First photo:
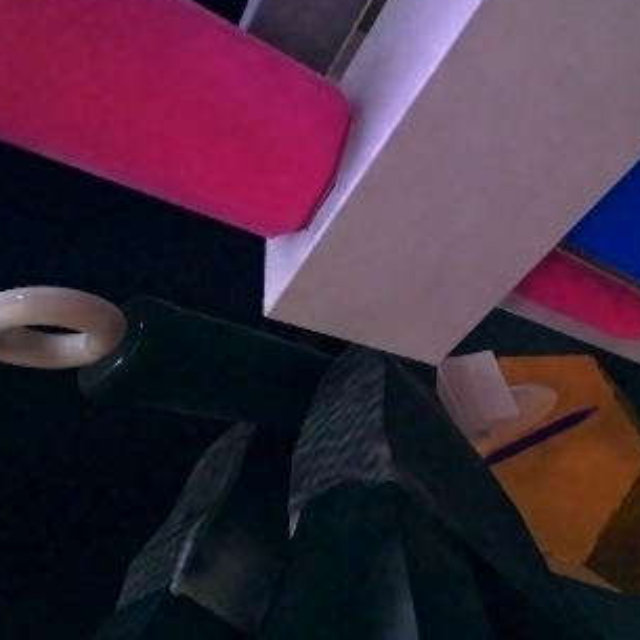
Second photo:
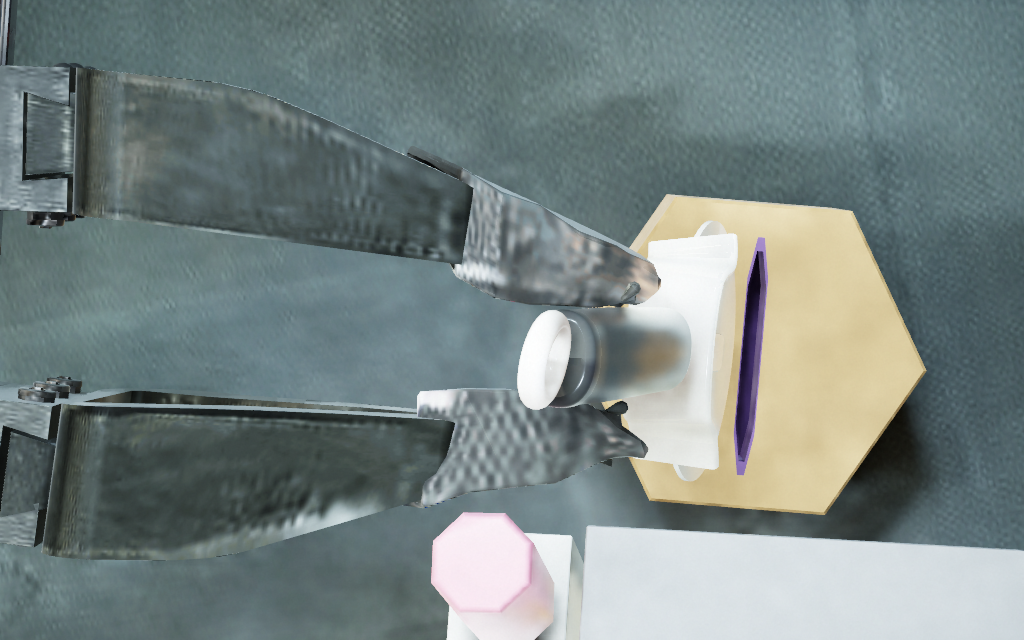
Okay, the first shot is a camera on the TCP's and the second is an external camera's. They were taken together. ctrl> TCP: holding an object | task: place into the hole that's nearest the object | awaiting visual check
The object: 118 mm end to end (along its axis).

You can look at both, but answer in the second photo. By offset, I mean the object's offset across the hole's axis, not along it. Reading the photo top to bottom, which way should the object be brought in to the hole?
Toward the bottom

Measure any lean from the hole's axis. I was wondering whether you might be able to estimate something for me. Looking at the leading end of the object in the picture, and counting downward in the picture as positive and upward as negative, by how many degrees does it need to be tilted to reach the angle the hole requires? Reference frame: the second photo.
-3°

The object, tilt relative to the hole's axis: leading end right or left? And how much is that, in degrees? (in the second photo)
17° right

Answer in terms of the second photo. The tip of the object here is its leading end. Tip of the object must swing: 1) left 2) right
1

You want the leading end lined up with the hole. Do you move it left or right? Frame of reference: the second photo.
Right
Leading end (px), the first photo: (508, 438)
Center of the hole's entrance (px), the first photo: (532, 439)
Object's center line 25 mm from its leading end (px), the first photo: (466, 428)
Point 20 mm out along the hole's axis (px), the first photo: (498, 409)
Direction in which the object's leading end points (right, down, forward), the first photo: [0.58, 0.43, 0.69]
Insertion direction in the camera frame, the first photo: [0.62, 0.63, 0.46]
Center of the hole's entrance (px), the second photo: (750, 356)
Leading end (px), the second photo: (731, 347)
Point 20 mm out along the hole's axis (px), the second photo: (761, 365)
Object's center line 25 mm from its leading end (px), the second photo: (696, 351)
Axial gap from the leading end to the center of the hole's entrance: 14 mm
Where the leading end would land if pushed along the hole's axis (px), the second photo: (724, 341)
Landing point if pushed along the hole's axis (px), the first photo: (532, 458)

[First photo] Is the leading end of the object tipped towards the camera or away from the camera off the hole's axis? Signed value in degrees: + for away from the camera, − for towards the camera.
15

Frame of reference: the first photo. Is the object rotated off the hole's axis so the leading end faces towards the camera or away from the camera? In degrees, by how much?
15° away
